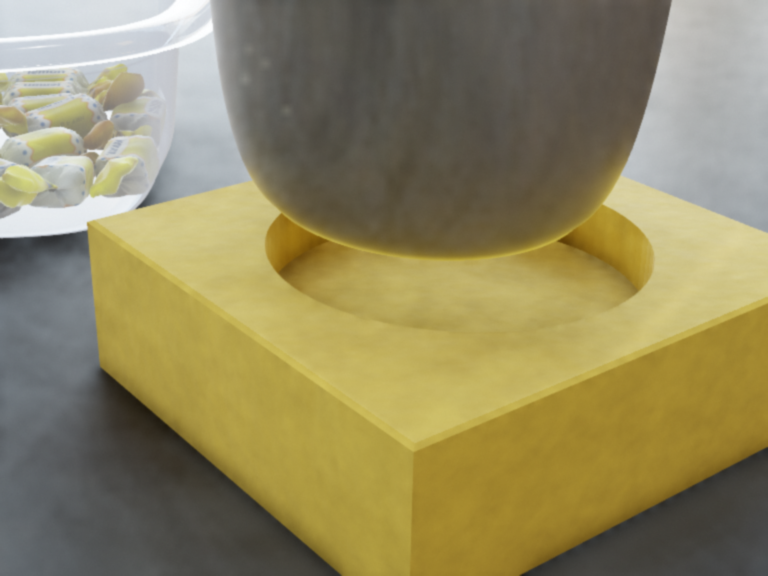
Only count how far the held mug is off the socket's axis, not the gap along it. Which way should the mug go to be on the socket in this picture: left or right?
right

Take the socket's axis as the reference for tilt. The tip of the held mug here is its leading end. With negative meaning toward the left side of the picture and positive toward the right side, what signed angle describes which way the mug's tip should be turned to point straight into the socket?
+2.0°

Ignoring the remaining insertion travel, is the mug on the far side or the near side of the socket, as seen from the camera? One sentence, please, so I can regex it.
It is on the near side.

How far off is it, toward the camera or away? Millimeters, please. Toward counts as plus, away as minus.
+1.5 mm

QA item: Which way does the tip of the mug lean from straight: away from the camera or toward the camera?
The tip leans 2.5° away from the camera.
